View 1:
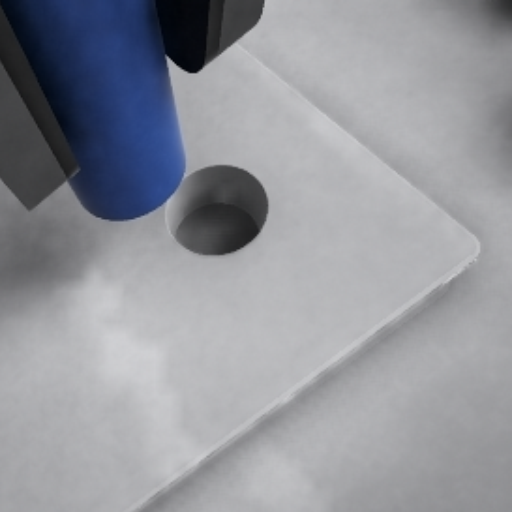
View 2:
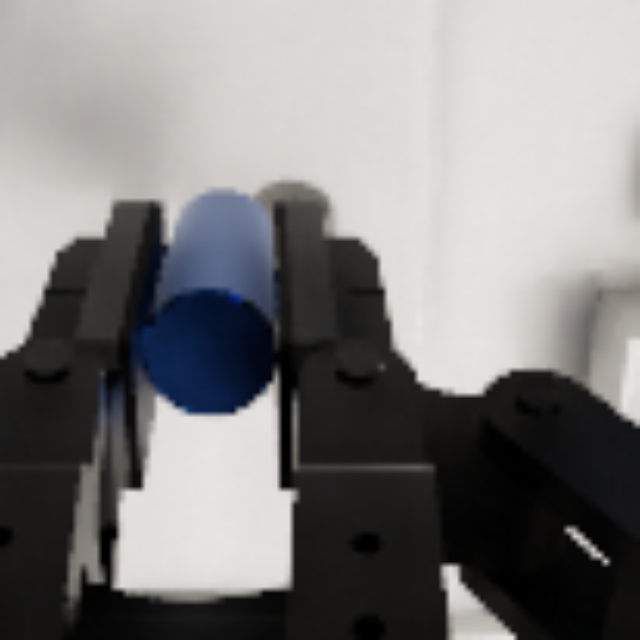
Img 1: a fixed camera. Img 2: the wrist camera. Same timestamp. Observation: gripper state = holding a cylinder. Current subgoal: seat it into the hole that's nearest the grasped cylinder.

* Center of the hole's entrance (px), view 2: [289, 225]
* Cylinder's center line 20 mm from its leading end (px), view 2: [218, 277]

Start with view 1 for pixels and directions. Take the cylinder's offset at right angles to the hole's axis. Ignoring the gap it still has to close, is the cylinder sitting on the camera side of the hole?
Yes
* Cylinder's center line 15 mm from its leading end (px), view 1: [95, 88]

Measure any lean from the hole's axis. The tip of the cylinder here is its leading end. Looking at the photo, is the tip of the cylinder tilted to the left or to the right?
To the right.

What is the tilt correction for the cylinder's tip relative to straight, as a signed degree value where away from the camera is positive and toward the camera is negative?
+6°

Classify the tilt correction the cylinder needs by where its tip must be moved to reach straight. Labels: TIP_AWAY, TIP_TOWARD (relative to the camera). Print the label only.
TIP_AWAY
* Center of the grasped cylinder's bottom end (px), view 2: [223, 237]
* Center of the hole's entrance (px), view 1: [215, 209]
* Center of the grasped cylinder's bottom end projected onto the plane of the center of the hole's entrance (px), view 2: [227, 197]
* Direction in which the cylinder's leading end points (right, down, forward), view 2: [0.02, -0.14, 0.99]
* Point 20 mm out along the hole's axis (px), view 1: [214, 136]
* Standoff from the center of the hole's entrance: 18.0 mm
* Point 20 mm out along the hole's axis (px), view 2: [291, 272]
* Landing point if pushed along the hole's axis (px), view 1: [147, 228]
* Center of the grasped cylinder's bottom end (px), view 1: [128, 172]
